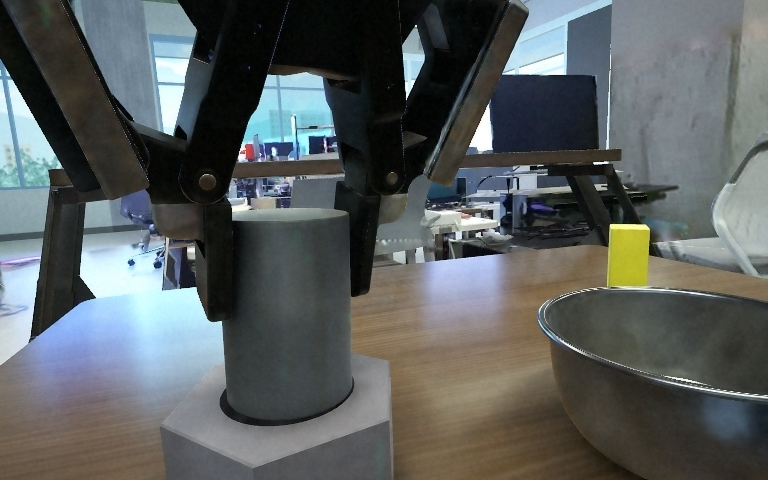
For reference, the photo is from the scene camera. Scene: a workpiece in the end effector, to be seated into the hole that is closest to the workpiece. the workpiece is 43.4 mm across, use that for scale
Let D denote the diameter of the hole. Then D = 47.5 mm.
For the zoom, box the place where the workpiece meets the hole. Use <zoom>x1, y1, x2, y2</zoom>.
<zoom>90, 110, 460, 480</zoom>
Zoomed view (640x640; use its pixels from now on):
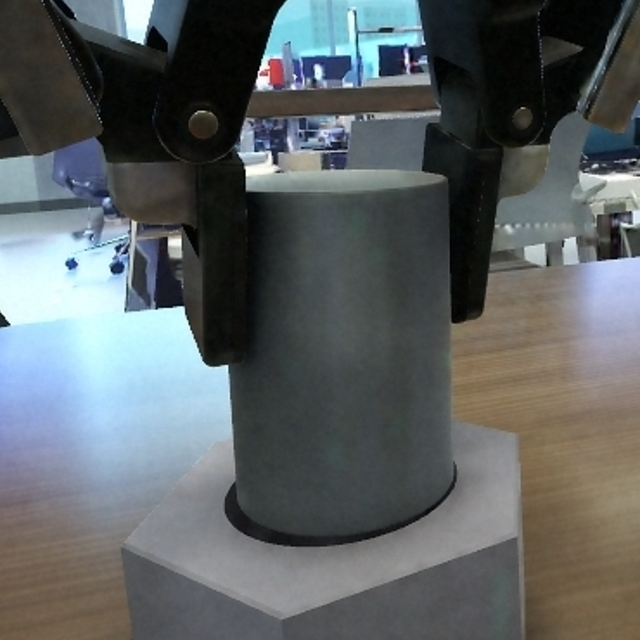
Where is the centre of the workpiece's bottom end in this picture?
(348, 478)
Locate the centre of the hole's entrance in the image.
(344, 481)
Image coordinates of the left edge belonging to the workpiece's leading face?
(237, 492)
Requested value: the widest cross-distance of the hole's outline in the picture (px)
235 px
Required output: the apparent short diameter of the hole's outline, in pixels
109 px
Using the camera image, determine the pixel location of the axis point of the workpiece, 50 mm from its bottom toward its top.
(338, 240)
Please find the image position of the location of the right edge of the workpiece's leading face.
(452, 465)
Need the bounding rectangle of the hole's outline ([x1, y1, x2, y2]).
[224, 432, 457, 546]
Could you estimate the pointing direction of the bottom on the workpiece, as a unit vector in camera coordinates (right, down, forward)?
[0.01, 0.99, 0.16]
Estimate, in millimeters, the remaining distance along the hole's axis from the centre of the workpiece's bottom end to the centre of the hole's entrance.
1.8 mm
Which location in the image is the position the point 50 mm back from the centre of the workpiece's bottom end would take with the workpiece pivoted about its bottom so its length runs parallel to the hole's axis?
(329, 240)
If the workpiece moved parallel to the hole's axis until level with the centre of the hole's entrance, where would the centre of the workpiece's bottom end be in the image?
(349, 486)
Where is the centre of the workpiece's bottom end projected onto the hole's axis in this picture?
(343, 473)
